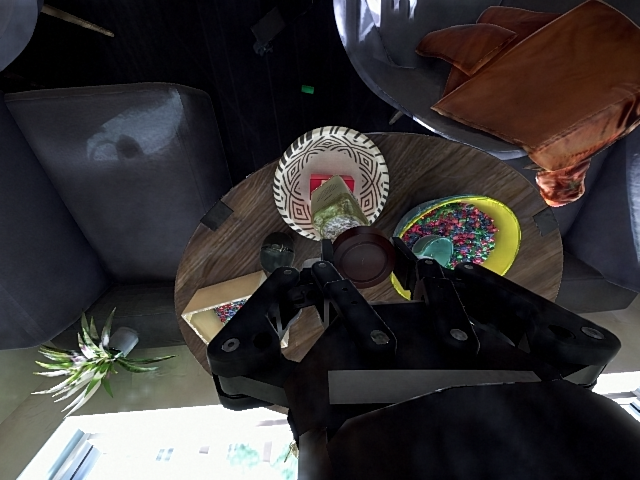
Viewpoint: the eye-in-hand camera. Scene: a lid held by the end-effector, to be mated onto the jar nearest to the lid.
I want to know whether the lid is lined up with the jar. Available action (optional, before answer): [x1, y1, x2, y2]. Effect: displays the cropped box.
[290, 190, 410, 310]
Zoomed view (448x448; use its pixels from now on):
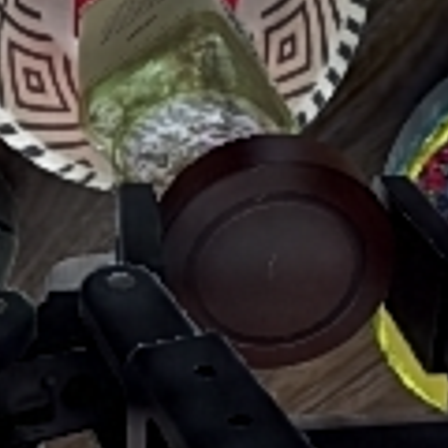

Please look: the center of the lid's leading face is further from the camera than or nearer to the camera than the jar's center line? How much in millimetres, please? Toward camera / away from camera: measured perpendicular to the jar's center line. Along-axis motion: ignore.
3.7 mm further

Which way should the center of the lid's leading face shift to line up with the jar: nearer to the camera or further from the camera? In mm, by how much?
3.7 mm nearer

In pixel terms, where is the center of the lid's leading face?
(262, 238)

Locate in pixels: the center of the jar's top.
(200, 171)

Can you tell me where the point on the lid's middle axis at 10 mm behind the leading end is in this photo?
(272, 266)

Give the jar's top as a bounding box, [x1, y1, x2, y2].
[114, 90, 287, 244]

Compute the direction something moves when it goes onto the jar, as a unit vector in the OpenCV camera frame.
[-0.03, -0.48, 0.88]

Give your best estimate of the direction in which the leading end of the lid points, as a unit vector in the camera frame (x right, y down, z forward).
[-0.03, -0.47, 0.88]

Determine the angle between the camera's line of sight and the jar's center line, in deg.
28.4

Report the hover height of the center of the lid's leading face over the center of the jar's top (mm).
26.7

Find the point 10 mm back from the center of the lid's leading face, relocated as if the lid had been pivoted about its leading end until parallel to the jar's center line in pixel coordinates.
(272, 267)
